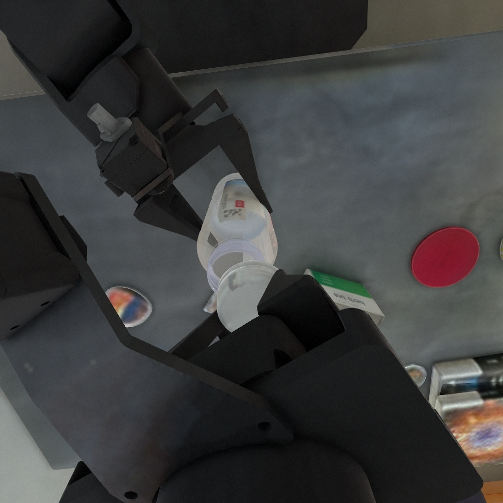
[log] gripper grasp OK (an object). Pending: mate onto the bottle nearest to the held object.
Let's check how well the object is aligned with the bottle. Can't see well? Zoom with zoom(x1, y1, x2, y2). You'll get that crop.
zoom(190, 220, 330, 360)
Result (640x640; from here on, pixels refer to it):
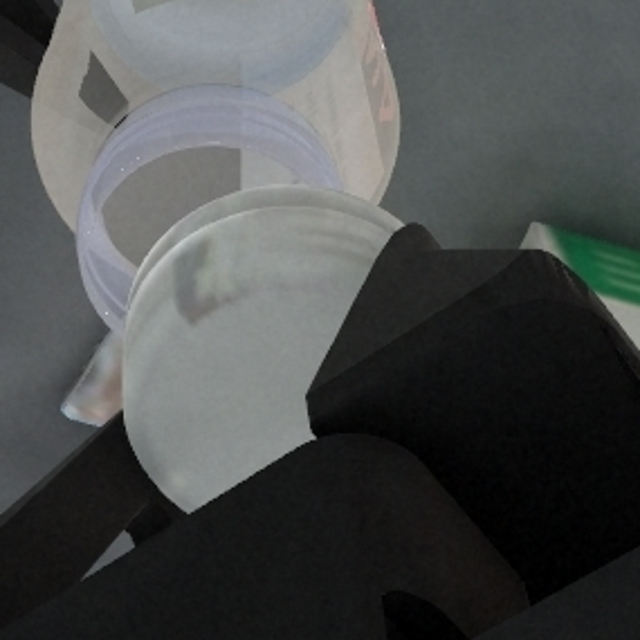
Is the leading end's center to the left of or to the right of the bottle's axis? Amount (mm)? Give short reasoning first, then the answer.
Leading end at [287, 324], bottle at [212, 259]
Gap along the axis ≈ 4.0 mm
Pushed straight on, it lands at [286, 308]
Its miss has a component of 73.1 px to the right
Scale that way ≈ 7.63 px/mm
Offset = 73.1 / 7.63 = 9.6 mm
Final answer: 9.6 mm right
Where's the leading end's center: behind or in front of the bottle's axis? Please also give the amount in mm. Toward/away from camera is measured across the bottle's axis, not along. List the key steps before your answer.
Leading end at [287, 324], bottle at [212, 259]
Gap along the axis ≈ 4.0 mm
Pushed straight on, it lands at [286, 308]
Its miss has a component of 50.1 px away from the viewer
Scale that way ≈ 6.63 px/mm
Offset = 50.1 / 6.63 = 7.6 mm
Final answer: 7.6 mm behind
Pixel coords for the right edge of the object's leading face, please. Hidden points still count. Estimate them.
[449, 321]
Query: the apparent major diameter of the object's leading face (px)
323
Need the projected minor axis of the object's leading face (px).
274
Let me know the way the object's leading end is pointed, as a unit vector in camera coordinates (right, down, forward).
[-0.02, -0.41, 0.91]
